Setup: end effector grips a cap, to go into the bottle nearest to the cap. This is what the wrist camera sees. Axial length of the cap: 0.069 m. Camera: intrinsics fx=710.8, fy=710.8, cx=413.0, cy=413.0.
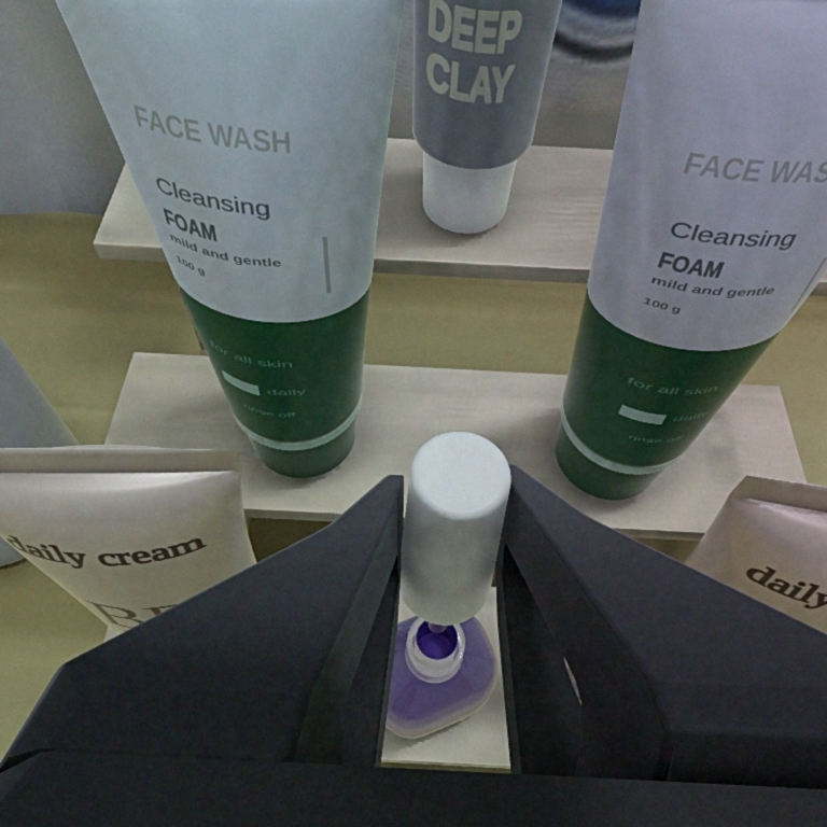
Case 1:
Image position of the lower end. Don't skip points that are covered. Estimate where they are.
[437, 626]

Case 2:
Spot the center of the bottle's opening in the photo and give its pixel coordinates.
[437, 637]

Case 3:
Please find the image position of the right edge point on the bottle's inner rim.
[457, 642]

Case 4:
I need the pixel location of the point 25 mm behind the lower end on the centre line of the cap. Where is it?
[443, 584]

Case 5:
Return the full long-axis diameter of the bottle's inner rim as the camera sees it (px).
42

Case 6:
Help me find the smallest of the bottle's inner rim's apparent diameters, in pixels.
40

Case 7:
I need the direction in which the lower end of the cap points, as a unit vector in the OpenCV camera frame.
[-0.02, 0.56, 0.83]

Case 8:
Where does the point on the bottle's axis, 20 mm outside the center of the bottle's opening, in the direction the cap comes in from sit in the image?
[442, 609]

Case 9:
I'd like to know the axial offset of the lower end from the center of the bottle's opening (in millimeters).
3

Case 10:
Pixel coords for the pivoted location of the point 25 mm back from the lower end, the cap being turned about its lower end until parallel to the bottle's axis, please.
[444, 588]

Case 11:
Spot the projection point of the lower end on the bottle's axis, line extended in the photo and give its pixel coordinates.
[437, 634]

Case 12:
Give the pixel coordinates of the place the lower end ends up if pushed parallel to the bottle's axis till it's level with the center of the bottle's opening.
[436, 629]

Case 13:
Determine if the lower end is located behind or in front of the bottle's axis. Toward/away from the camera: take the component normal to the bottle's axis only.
Behind

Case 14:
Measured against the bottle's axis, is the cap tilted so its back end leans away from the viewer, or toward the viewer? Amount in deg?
1° away

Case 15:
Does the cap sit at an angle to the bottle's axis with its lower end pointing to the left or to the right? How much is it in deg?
1° right
